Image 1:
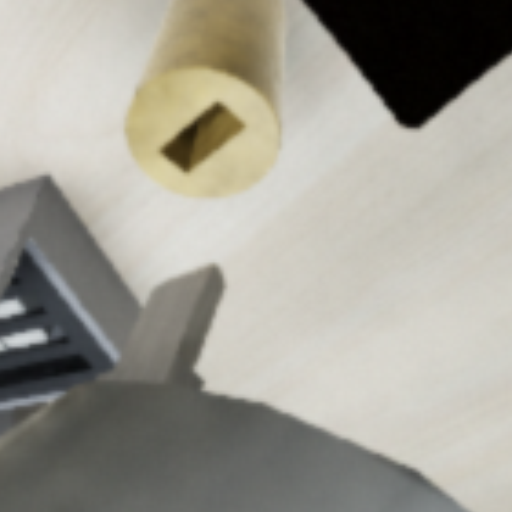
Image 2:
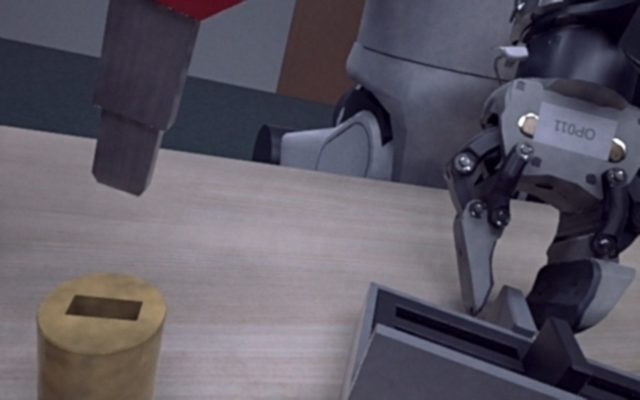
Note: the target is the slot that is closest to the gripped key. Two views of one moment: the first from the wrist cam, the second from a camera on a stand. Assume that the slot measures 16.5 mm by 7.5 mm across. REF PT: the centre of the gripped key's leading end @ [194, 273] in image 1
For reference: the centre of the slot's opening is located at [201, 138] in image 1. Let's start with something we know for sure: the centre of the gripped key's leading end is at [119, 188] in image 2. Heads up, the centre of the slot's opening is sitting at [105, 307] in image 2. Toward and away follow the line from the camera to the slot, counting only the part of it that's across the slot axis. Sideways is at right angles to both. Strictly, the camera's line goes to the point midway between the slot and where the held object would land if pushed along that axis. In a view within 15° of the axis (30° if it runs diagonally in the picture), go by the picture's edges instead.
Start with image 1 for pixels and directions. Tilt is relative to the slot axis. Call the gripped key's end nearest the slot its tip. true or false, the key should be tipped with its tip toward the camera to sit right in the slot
false
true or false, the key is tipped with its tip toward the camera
true
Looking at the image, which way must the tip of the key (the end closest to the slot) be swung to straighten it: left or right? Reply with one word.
left
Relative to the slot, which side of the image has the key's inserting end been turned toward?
Right
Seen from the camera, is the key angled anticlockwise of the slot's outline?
No
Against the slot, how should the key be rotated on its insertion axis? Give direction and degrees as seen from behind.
Anticlockwise 8.1°
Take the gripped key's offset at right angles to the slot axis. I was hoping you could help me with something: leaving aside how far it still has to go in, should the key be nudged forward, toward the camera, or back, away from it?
forward
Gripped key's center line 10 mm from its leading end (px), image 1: [173, 322]
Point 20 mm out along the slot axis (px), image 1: [187, 207]
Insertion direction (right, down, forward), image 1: [0.14, -0.61, 0.78]
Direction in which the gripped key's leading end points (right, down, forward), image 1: [0.31, -0.59, 0.75]
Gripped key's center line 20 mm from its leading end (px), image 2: [135, 112]
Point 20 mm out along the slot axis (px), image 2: [110, 241]
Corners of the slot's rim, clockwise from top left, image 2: [74, 294], [143, 301], [137, 321], [64, 314]
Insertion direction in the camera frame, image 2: [-0.26, 0.88, 0.41]
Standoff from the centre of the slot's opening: 32 mm
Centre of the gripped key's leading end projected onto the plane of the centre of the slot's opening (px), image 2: [110, 297]
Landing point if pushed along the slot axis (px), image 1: [215, 152]
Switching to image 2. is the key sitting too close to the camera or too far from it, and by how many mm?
too far from the camera, 4 mm
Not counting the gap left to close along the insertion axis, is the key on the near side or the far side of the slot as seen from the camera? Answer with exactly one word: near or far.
far
